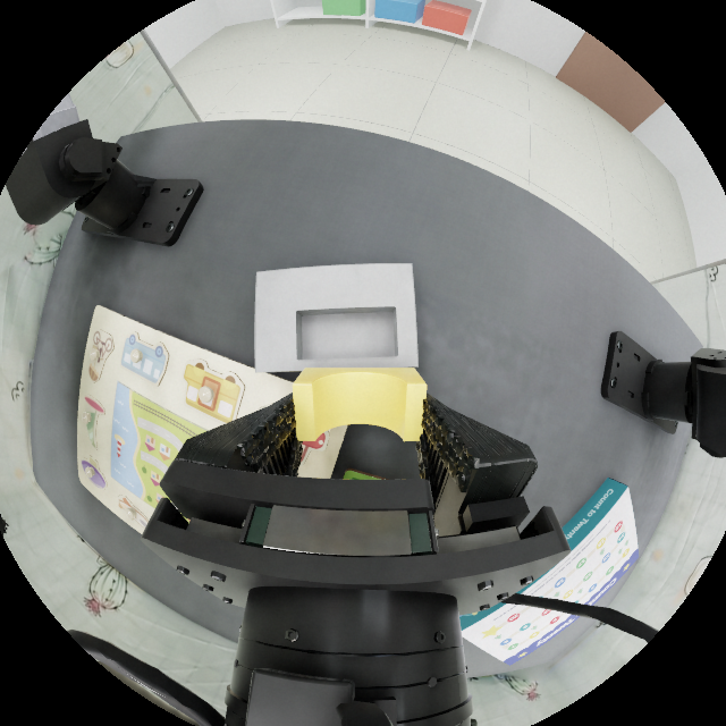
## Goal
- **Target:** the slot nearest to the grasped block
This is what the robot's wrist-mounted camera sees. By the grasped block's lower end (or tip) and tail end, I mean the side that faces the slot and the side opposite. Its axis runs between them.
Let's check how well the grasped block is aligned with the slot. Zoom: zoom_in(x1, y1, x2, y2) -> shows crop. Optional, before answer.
zoom_in(220, 240, 530, 550)
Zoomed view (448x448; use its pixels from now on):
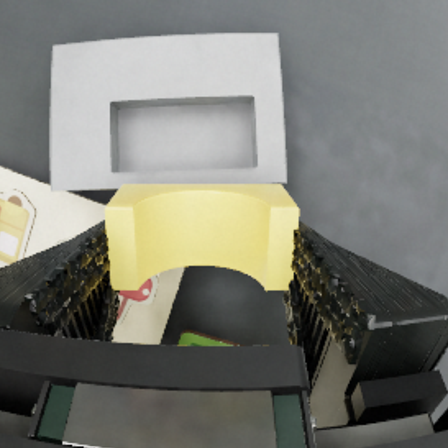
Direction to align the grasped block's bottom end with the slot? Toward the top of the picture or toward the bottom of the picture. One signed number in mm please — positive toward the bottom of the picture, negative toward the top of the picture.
-33.6
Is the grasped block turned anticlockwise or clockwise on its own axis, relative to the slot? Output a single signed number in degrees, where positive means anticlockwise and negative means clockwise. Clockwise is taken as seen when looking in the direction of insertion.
-2
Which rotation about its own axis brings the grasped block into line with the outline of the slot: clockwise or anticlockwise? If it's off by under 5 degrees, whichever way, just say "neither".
neither
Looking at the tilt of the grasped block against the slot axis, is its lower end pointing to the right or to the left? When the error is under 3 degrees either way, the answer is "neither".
neither
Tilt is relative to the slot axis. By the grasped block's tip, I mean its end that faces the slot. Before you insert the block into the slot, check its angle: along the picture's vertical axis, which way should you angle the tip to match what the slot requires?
Down
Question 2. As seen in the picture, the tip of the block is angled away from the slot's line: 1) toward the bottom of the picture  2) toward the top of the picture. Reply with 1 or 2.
2
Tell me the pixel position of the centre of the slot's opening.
[182, 133]
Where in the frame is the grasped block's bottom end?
[201, 221]
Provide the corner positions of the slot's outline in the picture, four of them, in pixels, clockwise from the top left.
[109, 101], [254, 95], [257, 167], [110, 173]
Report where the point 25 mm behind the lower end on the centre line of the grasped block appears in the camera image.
[201, 248]
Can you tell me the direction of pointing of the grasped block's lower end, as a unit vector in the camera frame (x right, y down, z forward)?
[-0.01, -0.23, 0.97]
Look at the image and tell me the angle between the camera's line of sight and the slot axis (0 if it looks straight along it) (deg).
8 degrees
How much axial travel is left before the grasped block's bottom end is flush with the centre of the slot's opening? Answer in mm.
Unclear from nearly end-on: probably 7 to 23 mm. A side view would settle it.
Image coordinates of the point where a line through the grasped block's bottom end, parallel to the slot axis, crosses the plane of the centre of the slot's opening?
[202, 218]
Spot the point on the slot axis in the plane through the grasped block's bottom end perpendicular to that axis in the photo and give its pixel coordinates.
[181, 130]
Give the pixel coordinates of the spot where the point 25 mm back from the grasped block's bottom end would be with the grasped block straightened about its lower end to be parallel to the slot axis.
[201, 228]
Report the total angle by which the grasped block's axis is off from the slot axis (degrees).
15 degrees
